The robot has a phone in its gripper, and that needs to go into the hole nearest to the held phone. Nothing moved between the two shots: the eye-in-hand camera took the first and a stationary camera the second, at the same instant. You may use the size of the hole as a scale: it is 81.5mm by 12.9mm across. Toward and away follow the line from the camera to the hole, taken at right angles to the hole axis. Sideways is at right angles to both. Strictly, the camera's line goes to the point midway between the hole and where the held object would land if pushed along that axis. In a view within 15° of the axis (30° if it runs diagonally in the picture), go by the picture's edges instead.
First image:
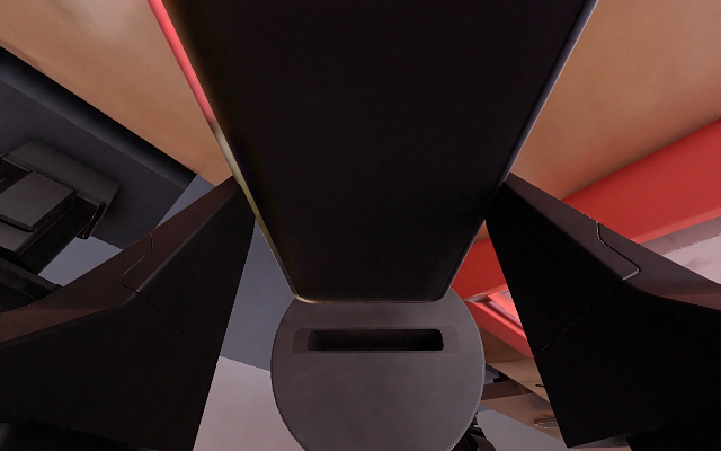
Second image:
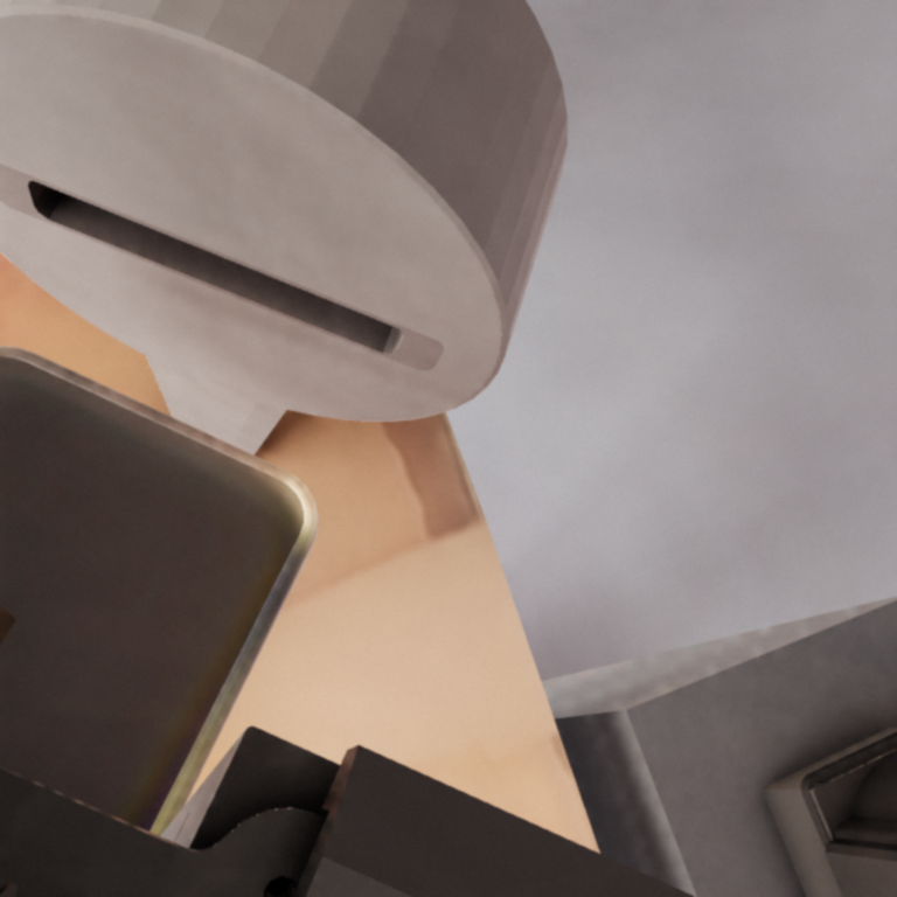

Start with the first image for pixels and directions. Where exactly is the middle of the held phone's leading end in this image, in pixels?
(369, 295)
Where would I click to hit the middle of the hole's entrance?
(373, 339)
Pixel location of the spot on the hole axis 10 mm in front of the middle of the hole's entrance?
(372, 332)
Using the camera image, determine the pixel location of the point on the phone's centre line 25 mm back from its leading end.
(369, 274)
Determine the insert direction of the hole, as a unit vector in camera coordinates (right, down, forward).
[0.11, 0.70, 0.71]
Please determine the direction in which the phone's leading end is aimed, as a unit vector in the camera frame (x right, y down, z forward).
[0.02, 0.61, 0.79]
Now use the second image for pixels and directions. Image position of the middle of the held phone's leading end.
(161, 419)
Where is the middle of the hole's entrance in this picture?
(220, 272)
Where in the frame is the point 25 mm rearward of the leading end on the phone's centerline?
(97, 518)
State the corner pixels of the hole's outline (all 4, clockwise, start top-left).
(25, 177), (405, 331), (393, 357), (36, 214)
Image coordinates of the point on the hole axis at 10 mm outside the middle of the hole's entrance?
(201, 311)
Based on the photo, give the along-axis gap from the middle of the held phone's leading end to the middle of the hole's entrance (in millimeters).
31.4 mm
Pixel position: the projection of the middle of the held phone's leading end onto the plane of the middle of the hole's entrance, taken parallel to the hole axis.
(219, 299)
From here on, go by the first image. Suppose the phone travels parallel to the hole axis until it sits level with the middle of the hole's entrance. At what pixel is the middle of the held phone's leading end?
(373, 321)
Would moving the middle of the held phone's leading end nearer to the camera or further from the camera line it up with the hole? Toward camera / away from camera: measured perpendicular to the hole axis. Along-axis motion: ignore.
nearer
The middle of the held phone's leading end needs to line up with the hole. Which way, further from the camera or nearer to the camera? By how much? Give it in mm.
nearer, 11.4 mm
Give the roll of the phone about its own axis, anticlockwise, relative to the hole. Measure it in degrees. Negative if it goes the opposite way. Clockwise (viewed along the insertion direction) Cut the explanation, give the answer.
1
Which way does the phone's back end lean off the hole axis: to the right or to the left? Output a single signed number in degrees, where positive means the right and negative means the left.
4
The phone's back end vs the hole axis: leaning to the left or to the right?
right
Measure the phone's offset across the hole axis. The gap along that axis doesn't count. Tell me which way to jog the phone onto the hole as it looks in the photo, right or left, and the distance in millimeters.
Left, 2.0 millimeters
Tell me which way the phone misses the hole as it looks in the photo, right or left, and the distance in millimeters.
Right, 2.0 millimeters
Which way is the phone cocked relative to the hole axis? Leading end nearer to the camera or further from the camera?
further
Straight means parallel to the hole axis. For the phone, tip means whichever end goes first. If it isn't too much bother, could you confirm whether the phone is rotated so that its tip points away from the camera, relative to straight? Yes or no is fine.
Yes
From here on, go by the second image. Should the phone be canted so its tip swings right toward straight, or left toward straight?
Left
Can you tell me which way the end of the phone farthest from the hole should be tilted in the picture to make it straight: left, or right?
Right
